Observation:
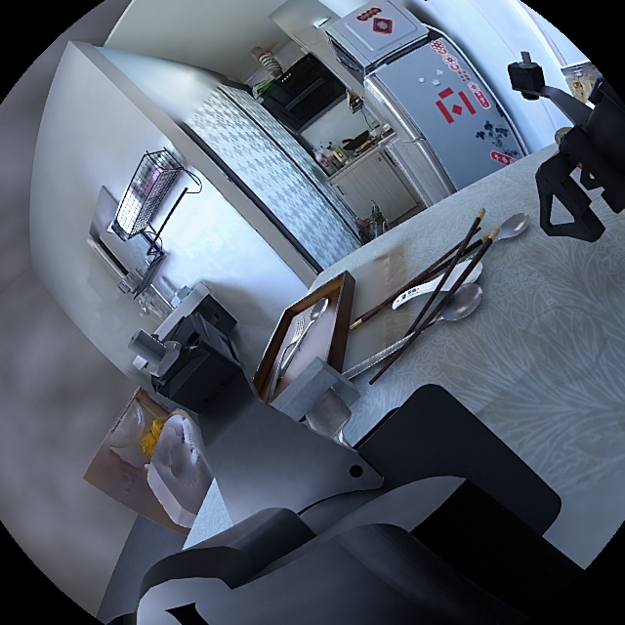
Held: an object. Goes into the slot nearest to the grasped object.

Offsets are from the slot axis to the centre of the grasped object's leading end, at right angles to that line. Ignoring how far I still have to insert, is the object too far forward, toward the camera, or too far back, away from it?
It's too far forward.
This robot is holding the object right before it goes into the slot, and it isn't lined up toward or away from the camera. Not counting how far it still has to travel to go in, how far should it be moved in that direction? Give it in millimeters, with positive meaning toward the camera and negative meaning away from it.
-13 mm
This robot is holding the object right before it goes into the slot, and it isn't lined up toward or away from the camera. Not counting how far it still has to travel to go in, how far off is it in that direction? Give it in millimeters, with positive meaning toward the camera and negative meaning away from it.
+13 mm
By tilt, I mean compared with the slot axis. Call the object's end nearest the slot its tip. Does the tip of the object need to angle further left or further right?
Further right
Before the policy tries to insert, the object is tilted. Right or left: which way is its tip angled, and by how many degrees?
Left, 8 degrees
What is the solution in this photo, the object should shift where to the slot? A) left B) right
A
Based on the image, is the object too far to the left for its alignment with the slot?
No
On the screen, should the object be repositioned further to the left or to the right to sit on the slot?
It should be repositioned further to the left.
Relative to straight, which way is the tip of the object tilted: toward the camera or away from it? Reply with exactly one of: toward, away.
away
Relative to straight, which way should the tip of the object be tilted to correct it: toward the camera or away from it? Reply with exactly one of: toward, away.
toward
